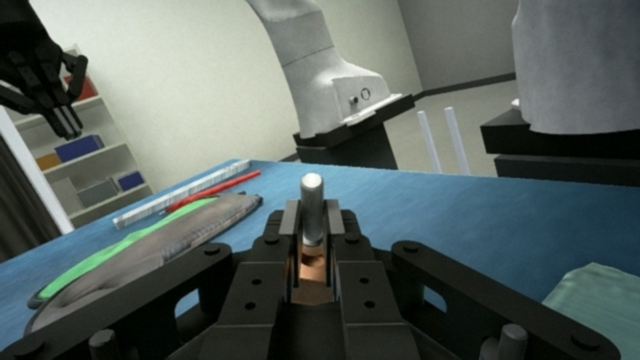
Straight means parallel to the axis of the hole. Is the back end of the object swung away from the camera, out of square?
No
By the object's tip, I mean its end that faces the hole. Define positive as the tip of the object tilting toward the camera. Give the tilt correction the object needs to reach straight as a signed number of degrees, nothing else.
12
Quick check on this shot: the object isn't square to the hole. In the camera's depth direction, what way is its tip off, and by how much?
Away from the camera, 12°
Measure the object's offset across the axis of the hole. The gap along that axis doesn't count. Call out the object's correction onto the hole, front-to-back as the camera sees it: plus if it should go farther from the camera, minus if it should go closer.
-2 mm
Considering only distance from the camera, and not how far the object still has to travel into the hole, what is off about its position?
It is too far from the camera
